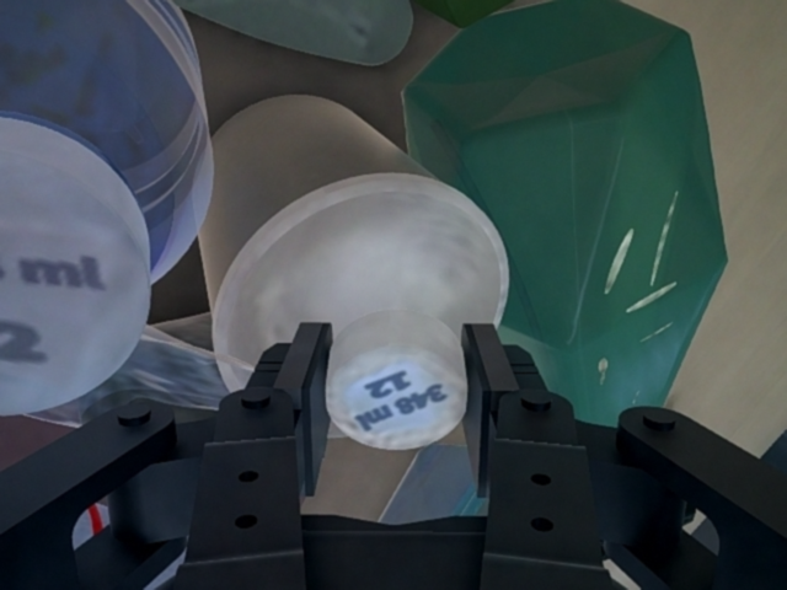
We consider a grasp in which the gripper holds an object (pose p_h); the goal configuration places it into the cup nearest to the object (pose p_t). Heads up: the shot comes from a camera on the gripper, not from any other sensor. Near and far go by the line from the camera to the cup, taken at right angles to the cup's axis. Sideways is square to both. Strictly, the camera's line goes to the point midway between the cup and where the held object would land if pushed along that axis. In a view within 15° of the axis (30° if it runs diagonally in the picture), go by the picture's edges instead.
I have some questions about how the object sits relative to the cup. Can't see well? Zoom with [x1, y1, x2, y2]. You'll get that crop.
[70, 100, 560, 590]
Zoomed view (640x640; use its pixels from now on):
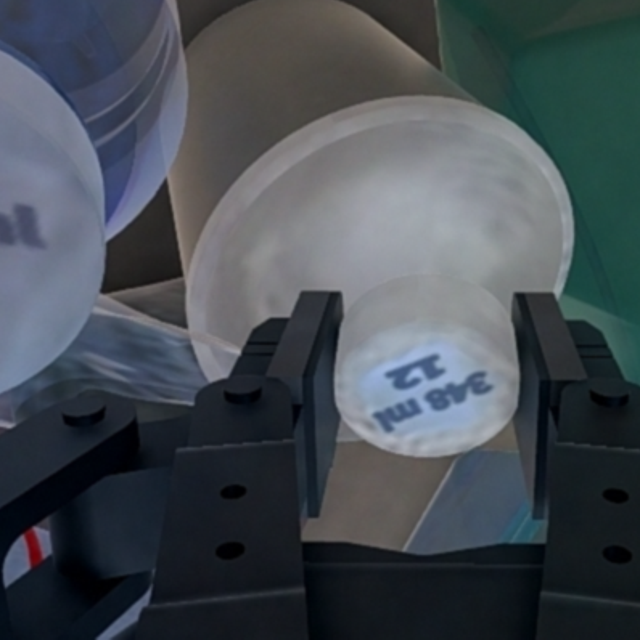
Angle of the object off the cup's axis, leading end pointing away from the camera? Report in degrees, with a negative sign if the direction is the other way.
9
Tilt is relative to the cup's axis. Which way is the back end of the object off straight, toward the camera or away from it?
Toward the camera, by 9°.
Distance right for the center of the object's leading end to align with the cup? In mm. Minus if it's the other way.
0
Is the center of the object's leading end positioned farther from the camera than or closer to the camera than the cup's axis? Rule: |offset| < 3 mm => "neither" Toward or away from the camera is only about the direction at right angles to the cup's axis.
neither
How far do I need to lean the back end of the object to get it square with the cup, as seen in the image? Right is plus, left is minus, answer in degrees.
19°
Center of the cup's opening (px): [395, 292]
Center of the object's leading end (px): [426, 341]
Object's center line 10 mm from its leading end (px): [426, 381]
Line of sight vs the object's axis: 40°
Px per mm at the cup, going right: 5.4
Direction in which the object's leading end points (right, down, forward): [0.00, -0.57, 0.82]
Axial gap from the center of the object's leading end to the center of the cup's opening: 15 mm
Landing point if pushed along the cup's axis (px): [396, 292]
